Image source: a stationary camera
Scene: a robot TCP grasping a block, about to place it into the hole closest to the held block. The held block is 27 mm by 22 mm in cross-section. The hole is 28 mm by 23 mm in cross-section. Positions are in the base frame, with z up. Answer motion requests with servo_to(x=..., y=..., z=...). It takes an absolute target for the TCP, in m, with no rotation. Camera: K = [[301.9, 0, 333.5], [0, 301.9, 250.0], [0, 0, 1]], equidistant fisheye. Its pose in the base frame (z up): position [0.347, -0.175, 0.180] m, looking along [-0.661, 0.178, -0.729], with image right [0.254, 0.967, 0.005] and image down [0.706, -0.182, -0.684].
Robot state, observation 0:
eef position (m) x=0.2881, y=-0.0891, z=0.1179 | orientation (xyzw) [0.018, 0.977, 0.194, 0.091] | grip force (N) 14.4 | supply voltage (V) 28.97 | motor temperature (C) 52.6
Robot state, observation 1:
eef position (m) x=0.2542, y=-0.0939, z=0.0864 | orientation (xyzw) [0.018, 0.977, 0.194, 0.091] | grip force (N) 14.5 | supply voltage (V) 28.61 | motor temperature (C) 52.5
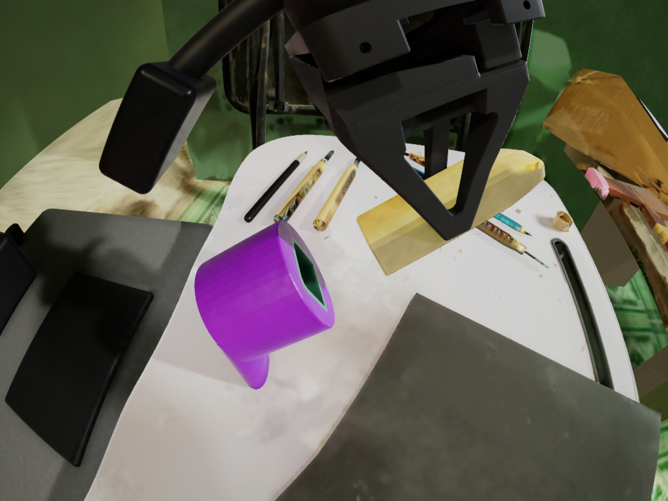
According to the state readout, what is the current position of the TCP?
x=0.2542, y=-0.0939, z=0.0864
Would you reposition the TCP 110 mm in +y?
servo_to(x=0.2542, y=0.0161, z=0.0864)
